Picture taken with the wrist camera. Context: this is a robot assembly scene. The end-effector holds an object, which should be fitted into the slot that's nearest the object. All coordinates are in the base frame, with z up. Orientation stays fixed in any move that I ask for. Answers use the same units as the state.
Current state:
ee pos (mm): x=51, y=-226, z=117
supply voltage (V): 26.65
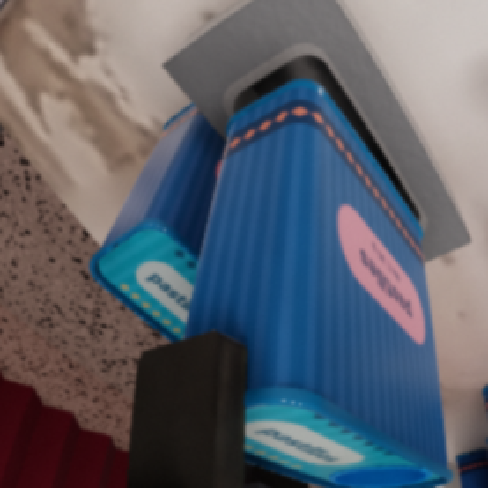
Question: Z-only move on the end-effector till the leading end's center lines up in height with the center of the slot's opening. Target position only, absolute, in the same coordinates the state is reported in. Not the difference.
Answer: x=51, y=-226, z=103
